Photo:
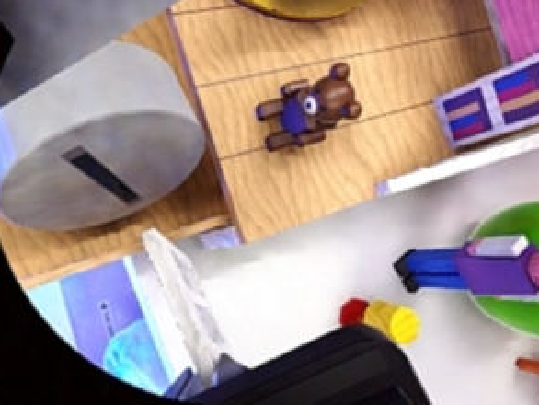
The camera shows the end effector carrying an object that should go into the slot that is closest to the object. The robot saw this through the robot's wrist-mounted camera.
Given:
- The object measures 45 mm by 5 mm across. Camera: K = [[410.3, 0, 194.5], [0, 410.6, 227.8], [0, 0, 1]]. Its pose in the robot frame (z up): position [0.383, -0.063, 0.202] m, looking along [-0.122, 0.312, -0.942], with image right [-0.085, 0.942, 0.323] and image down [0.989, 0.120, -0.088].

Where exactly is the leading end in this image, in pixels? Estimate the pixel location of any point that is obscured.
(168, 248)
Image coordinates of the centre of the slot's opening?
(109, 181)
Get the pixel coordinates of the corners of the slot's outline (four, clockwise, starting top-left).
(69, 160), (85, 152), (138, 196), (126, 202)
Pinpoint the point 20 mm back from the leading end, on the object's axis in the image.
(189, 296)
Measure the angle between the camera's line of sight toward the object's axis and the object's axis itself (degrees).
68.5
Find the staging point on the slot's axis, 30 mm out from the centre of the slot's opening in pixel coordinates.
(139, 258)
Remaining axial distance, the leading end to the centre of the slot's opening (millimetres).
25.5 mm
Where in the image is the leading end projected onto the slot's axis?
(134, 246)
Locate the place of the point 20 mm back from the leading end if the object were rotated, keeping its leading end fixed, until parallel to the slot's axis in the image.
(188, 297)
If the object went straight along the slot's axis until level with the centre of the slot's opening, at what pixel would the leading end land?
(143, 190)
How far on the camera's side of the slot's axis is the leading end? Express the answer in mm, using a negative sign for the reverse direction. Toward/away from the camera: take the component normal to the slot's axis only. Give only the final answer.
-17.6
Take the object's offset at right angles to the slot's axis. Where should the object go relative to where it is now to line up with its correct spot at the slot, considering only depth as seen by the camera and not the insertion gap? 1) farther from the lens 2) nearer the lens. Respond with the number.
2
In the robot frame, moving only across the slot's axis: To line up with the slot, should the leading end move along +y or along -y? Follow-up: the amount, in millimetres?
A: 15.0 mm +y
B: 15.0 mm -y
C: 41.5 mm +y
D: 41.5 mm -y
B
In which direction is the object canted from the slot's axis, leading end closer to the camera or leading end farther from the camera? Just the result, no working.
Farther
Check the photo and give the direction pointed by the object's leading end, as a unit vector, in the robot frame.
[-0.84, -0.36, -0.42]
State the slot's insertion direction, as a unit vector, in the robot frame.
[-0.87, -0.39, -0.31]
